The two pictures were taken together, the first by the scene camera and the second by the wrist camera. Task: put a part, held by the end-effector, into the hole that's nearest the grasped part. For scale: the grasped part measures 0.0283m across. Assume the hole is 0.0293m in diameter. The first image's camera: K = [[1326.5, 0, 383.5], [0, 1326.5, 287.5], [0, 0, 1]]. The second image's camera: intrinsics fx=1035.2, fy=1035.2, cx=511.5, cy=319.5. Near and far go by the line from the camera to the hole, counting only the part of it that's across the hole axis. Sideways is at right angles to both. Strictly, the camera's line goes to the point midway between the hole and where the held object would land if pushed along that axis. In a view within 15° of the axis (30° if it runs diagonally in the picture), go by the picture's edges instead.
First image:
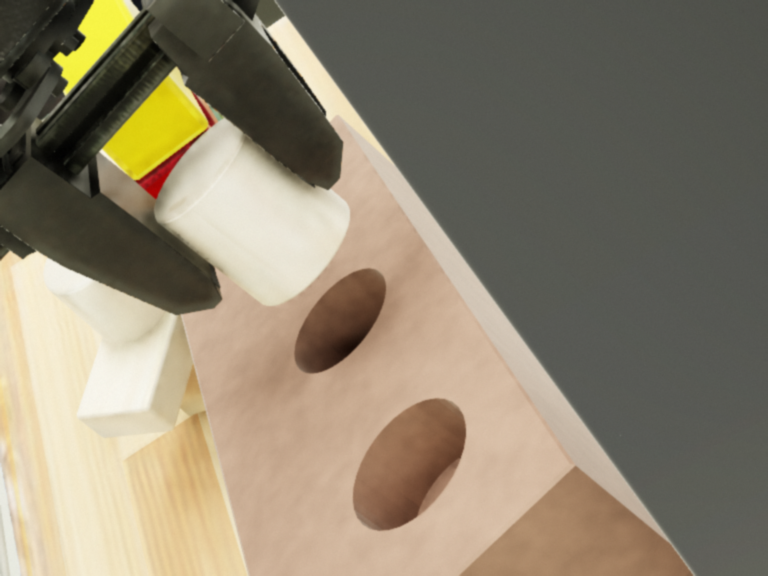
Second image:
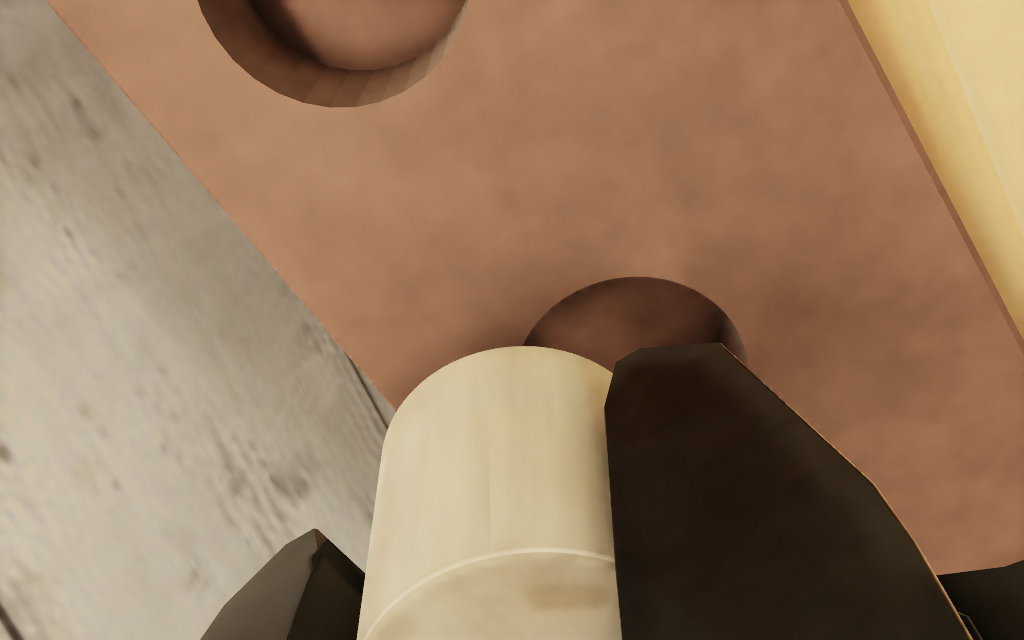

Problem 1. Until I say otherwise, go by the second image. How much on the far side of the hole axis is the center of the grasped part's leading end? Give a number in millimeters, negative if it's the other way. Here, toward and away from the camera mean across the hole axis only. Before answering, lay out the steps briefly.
The second image: leading end at (520, 464), hole at (630, 383)
The first image: leading end at (304, 253), hole at (339, 320)
Let g be the gap along the axis, d the offset away from the second image's camera, and s the offset to the right in the second image
s ≈ -13.5 mm
In the second image it looks 5.8 mm out along the axis: 0.51 g + 0.86 d + 0.09 s = 5.8
In the first image it looks 14.9 mm out along the axis: 0.88 g + 0.36 d + 0.3 s = 14.9
Solving: g = 24.0 mm, d = -6.1 mm
=> -6.1
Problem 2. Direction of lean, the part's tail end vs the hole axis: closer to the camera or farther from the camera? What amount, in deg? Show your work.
Leading end at (520, 464)
20 mm back along its center line: (529, 601)
If it were straight, that would be at (523, 597)
The difference has a component of 5.4 px farther from the camera
At about 9.13 px/mm, that's 5.4 / 9.13 = 0.6 mm
Its tail end leans asin(0.6 / 20) = 2° that way, so its leading end points closer to the camera
=> farther, 2 degrees
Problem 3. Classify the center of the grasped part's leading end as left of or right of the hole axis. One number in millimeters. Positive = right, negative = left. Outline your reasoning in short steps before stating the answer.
Leading end at (520, 464), hole at (630, 383)
Gap along the axis ≈ 24.0 mm
Pushed straight in, it lands at (518, 353)
Its miss has a component of 108.3 px left
Scale that way ≈ 8.05 px/mm
Offset = 108.3 / 8.05 = 13.5 mm
=> -13.5
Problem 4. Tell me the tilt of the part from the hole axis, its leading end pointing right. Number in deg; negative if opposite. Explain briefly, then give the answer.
Leading end at (520, 464)
20 mm back along its center line: (529, 601)
If it were straight, that would be at (523, 597)
The difference has a component of 5.6 px right
At about 11.67 px/mm, that's 5.6 / 11.67 = 0.5 mm
Its tail end leans asin(0.5 / 20) = 1° that way, so its leading end points left
=> -1
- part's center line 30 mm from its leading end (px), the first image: (199, 167)
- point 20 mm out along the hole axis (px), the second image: (650, 475)
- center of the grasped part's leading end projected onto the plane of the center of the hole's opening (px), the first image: (379, 314)
